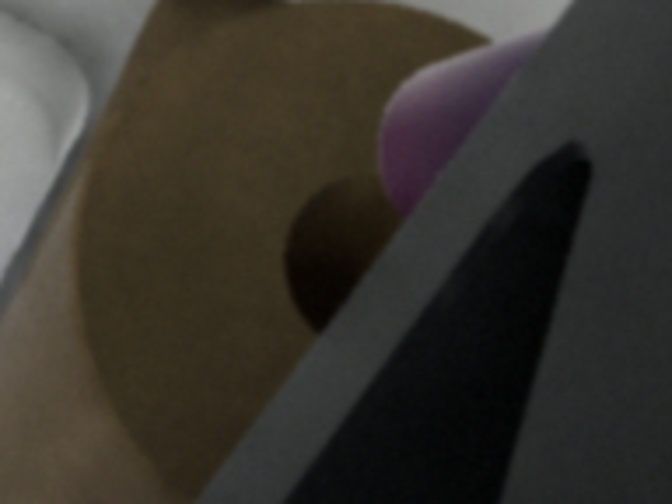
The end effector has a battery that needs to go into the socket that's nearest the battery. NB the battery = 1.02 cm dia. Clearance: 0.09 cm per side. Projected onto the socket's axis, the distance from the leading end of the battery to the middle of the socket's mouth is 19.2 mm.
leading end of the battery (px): [453, 156]
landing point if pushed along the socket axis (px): [350, 279]
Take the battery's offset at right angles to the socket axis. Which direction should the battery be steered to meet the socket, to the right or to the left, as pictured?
It should be steered to the right.
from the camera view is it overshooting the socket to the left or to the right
to the left
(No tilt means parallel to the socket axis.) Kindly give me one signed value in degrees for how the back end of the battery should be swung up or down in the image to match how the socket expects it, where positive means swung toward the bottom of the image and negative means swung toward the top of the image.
-13°
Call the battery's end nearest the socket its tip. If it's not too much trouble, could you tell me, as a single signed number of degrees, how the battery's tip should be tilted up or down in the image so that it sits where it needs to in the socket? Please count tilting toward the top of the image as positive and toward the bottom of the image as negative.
-13°
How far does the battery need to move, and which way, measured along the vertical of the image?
1.2 mm toward the top
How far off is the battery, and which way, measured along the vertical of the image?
1.2 mm toward the bottom
